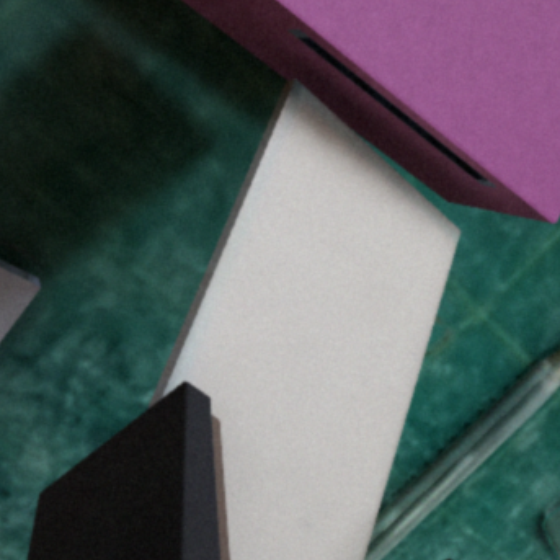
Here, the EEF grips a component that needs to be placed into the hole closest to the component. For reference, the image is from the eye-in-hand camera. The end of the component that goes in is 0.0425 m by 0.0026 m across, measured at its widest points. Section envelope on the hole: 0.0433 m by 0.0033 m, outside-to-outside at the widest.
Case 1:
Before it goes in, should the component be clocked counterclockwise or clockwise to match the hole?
clockwise

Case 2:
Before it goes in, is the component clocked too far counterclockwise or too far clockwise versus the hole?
counterclockwise

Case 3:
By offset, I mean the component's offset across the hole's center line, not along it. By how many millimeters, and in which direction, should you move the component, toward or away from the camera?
11.3 mm toward the camera

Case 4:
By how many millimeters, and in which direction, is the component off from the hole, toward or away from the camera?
11.3 mm away from the camera

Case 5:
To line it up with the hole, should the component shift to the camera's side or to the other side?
the camera's side

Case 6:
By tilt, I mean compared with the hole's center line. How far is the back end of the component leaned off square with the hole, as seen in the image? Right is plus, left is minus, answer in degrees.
7°

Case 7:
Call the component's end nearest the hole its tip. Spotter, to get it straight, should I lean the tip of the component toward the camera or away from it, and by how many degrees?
Toward the camera, 20°

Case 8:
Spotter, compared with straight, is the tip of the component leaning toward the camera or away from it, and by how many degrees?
Away from the camera, 20°

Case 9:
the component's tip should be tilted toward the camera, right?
yes
